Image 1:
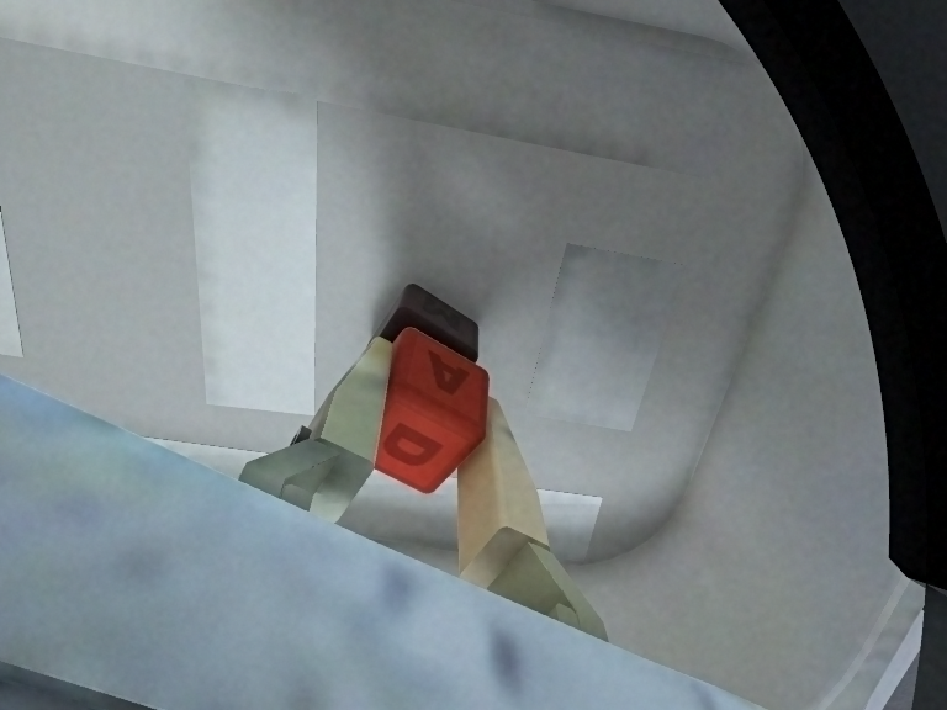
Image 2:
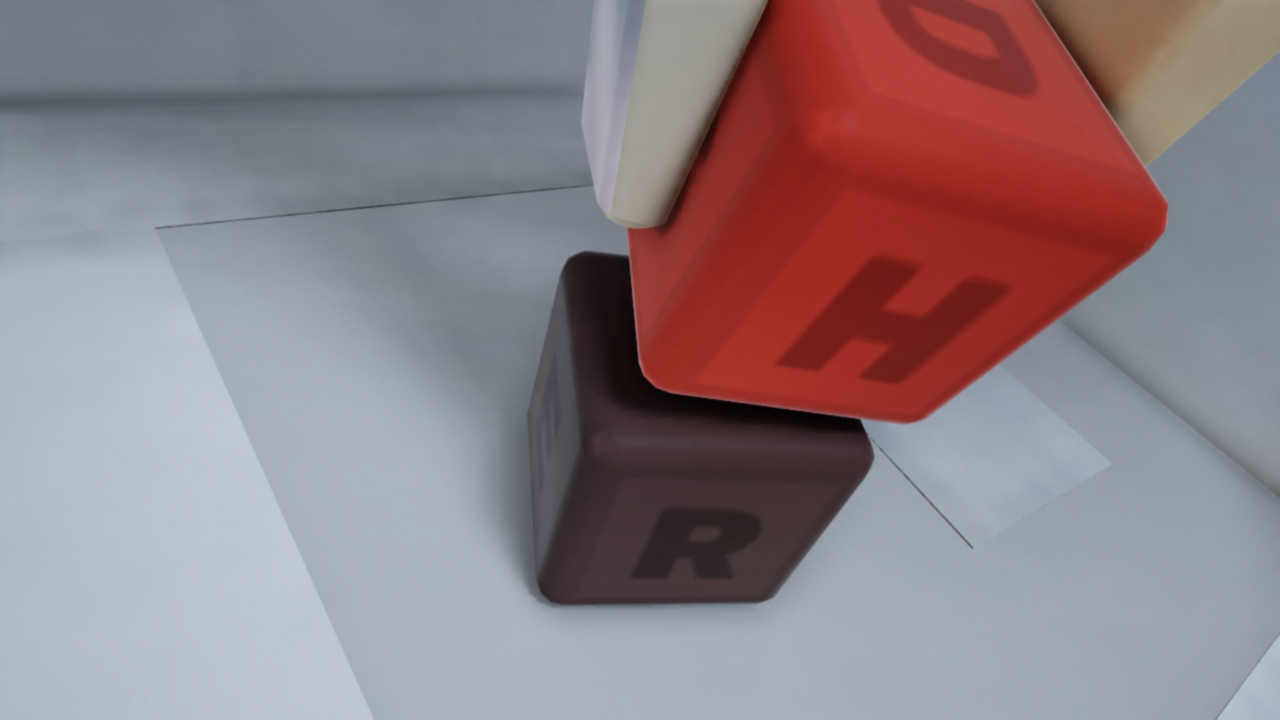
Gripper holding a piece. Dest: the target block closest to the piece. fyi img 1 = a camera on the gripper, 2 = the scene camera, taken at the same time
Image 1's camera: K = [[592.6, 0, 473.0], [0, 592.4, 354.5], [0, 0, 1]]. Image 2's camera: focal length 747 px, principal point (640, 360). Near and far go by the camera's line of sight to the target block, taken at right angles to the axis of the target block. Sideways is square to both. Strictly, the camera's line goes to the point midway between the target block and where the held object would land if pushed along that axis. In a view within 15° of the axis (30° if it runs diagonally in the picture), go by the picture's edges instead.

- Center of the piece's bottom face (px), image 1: (424, 378)
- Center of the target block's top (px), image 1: (415, 369)
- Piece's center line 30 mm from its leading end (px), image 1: (413, 437)
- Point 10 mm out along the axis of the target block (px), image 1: (412, 381)
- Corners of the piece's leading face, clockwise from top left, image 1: (408, 321), (490, 370), (439, 427), (361, 385)
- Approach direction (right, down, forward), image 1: [0.01, -0.40, 0.92]
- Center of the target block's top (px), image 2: (716, 340)
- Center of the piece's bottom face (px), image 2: (758, 293)
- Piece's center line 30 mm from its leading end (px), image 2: (924, 78)
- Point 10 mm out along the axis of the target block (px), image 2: (745, 274)
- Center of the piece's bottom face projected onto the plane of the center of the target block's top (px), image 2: (739, 332)
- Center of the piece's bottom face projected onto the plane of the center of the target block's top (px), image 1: (426, 370)
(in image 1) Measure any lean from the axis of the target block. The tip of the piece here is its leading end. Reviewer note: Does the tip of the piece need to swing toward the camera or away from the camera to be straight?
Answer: The tip needs to swing 12° away from the camera.
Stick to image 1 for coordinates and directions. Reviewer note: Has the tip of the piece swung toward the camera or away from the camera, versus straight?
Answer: The tip has swung 12° toward the camera.
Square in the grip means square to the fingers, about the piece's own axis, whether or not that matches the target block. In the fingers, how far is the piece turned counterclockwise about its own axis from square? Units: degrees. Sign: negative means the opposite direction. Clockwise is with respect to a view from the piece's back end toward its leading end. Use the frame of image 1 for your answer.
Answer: -1
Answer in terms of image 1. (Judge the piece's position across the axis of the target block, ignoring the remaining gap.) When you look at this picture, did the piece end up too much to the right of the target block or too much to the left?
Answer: right
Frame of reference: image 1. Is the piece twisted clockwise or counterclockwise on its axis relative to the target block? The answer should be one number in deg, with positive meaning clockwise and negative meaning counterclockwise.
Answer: +1
